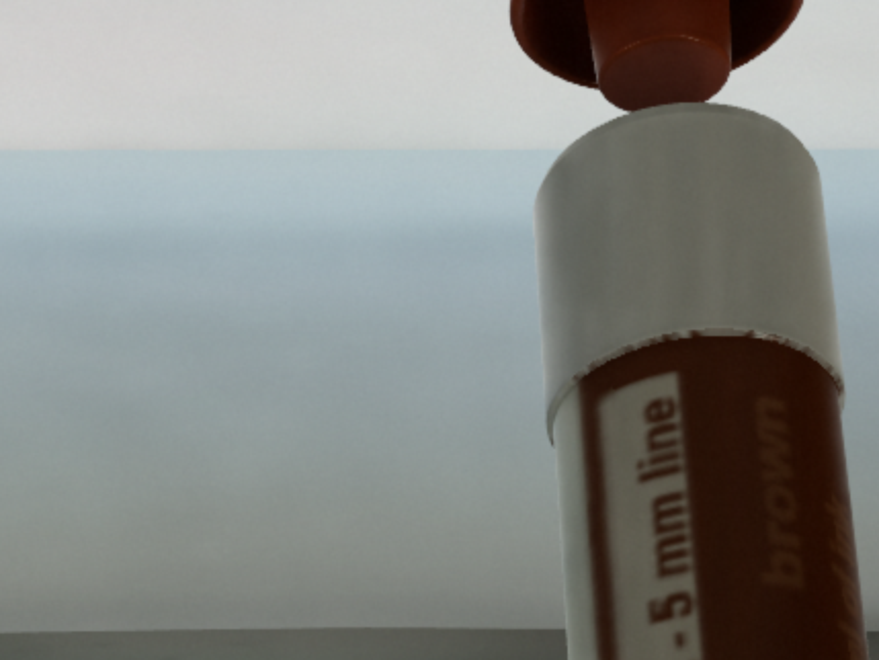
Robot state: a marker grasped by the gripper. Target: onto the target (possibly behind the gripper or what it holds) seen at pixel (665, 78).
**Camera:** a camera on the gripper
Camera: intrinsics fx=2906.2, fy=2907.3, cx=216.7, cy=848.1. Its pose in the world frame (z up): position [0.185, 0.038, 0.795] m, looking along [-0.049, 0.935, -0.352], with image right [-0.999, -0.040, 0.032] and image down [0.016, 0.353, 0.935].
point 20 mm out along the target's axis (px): (693, 355)
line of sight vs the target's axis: 55 deg
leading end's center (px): (674, 189)
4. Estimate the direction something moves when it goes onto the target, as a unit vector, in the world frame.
[0.00, 0.00, -1.00]
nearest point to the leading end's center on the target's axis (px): (676, 189)
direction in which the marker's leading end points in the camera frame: [-0.01, -0.91, 0.42]
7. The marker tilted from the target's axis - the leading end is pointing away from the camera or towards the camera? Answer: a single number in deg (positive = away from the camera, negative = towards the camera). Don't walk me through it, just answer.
5
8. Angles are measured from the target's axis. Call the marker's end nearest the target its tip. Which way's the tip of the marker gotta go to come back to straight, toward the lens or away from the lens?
Toward
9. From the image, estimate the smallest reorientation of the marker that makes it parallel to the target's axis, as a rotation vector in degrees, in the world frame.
[-4, -1, 0]
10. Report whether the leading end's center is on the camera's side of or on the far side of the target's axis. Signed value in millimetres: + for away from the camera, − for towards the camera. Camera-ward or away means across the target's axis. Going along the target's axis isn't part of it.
-0.1
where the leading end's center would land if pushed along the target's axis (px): (663, 77)
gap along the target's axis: 8.2 mm
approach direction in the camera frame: [-0.03, -0.94, 0.35]
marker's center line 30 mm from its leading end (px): (715, 610)
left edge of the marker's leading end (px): (531, 208)
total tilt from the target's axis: 5 deg
